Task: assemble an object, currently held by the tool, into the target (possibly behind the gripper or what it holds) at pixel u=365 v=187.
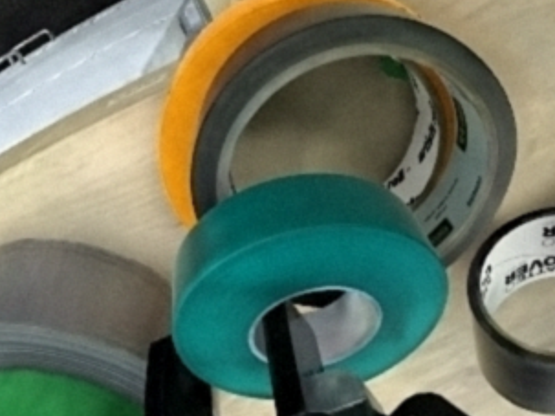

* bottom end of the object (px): [301, 277]
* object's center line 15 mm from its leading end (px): [312, 318]
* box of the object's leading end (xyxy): [173, 171, 422, 350]
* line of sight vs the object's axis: 48 deg
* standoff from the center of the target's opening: 7.0 mm
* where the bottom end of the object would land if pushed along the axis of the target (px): [298, 261]
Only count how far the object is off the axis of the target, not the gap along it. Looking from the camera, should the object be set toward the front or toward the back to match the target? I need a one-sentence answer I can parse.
It should be set toward the front.
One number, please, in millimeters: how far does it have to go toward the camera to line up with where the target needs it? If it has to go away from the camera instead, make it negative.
+18.0 mm
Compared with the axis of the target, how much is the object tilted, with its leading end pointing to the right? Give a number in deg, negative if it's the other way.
-1
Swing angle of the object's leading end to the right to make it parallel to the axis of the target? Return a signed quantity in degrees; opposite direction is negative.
1
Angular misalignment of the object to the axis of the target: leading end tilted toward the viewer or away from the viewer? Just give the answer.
toward
